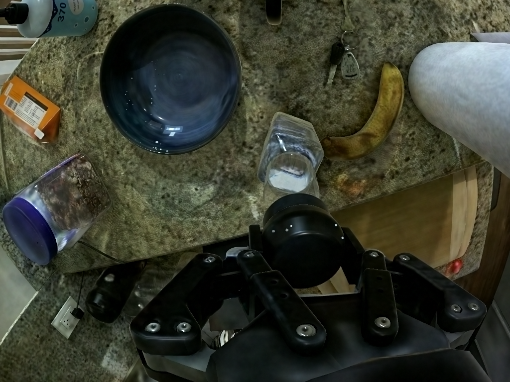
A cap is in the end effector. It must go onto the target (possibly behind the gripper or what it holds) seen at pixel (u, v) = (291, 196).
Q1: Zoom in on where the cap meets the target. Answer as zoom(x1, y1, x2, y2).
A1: zoom(180, 130, 360, 310)
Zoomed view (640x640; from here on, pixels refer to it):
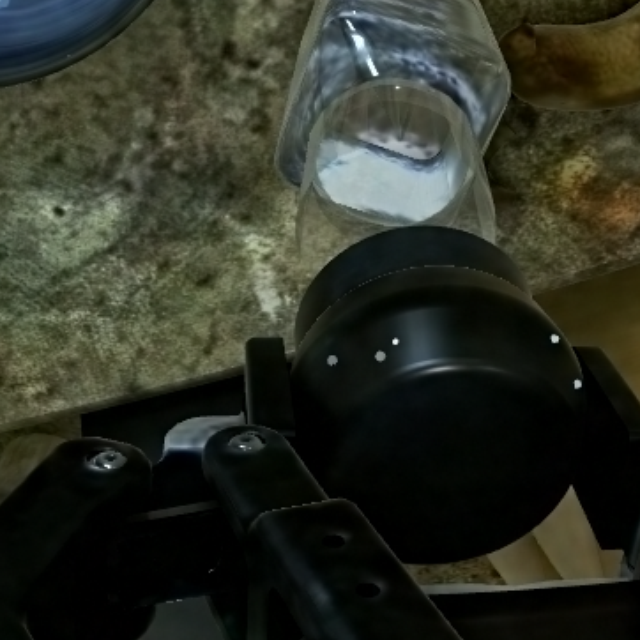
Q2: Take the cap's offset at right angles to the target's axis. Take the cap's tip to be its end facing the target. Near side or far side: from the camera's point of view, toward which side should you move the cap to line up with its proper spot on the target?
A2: Near side
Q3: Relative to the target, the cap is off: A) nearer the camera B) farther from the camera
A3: B
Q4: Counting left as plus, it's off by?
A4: -3.1 mm
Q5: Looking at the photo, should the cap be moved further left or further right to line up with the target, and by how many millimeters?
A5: Further left, 3.1 mm
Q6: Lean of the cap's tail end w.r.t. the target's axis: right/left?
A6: Right
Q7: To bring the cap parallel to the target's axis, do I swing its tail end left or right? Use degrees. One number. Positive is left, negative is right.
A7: 5
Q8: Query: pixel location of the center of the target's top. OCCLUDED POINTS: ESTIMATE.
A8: (396, 236)
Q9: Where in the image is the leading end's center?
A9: (415, 332)
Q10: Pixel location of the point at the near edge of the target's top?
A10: (390, 146)
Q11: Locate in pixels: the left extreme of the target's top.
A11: (298, 242)
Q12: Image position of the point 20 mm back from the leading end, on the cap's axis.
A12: (429, 395)
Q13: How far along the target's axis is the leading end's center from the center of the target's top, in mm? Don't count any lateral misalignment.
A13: 27.1 mm
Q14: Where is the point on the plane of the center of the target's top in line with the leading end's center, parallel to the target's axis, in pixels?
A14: (411, 261)
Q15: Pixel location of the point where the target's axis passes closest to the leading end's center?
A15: (398, 306)
